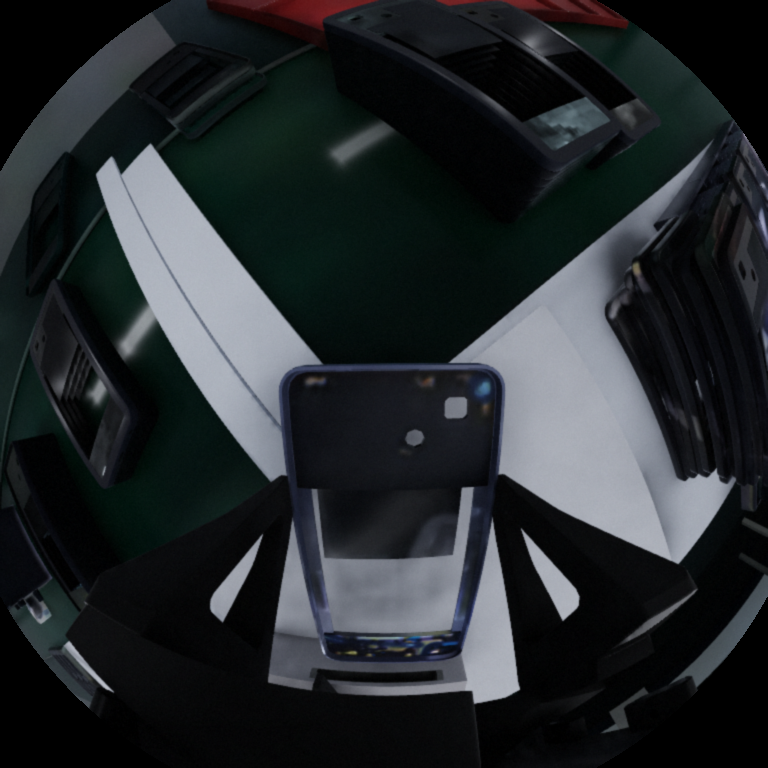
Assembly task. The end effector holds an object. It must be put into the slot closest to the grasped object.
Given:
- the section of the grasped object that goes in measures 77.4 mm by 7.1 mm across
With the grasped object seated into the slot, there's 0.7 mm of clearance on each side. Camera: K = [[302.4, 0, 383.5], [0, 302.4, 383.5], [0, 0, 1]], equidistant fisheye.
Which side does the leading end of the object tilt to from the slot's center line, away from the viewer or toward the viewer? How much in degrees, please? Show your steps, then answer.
If it were straight, the object would be seen about 34° from end-on
It's seen about 30° from end-on
Its rear end leans 34 - 30 = 4° toward the viewer, so its leading end points away from the viewer
Final answer: away, 4°
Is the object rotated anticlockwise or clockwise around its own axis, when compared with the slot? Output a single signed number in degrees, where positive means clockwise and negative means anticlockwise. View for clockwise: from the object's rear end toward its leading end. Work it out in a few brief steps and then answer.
Across its leading end, its midline runs from [332, 656] to [451, 655]
Matched to the slot, that would run from [332, 656] to [451, 655]
So it's rolled about 0°
Final answer: 0
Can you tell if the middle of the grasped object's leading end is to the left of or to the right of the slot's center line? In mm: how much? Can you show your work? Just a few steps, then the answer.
Leading end at [392, 658], slot at [375, 677]
Gap along the axis ≈ 32.3 mm
Pushed straight in, it lands at [393, 683]
Its miss has a component of 16.7 px to the right
Scale that way ≈ 1.56 px/mm
Offset = 16.7 / 1.56 = 10.7 mm
Final answer: right, 10.7 mm
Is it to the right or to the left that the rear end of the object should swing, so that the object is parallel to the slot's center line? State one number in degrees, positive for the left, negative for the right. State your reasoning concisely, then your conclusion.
Leading end at [392, 658]
50 mm back along its center line: [392, 610]
If it were straight, that would be at [390, 605]
The difference has a component of 1.5 px to the right
At about 2.09 px/mm, that's 1.5 / 2.09 = 0.7 mm
Its rear end leans asin(0.7 / 50) = 1° that way, so its leading end points to the left
Final answer: 1
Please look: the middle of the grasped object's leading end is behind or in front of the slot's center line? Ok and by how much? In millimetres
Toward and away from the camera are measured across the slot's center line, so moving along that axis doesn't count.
in front, 5.7 mm
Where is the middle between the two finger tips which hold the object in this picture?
[393, 490]
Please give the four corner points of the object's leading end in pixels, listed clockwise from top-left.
[333, 652], [450, 651], [452, 659], [332, 660]
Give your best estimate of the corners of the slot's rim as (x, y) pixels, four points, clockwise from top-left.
[317, 668], [436, 670], [437, 680], [315, 677]
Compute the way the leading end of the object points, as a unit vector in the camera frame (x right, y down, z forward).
[0.01, 0.99, 0.13]
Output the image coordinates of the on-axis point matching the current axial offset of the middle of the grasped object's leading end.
[373, 652]
